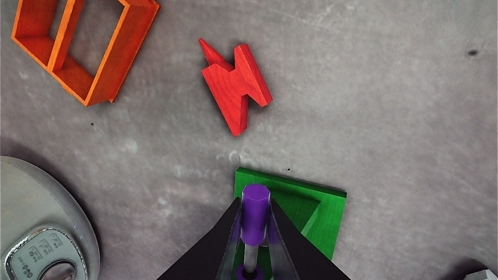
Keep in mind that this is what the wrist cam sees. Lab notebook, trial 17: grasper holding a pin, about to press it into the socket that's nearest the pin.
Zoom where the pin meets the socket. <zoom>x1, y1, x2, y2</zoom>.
<zoom>210, 180, 310, 280</zoom>
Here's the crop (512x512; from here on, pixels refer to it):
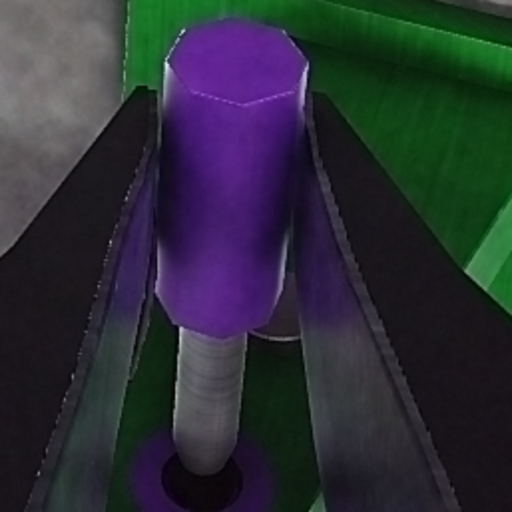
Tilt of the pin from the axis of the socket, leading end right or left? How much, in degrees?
0 degrees
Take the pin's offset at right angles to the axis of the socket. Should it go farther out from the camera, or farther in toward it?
Farther in toward the camera, 3 mm.
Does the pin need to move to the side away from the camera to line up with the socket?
No
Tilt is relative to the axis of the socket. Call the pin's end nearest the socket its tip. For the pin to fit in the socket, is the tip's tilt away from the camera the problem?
Yes
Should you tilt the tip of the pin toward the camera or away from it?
toward
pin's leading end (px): x=203, y=456
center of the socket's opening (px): x=202, y=479
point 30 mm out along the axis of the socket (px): x=216, y=286
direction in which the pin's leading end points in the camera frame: [-0.06, 0.87, 0.48]
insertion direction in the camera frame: [-0.05, 0.92, 0.39]
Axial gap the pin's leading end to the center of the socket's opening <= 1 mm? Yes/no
yes
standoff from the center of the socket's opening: 1 mm
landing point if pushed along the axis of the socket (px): x=202, y=461
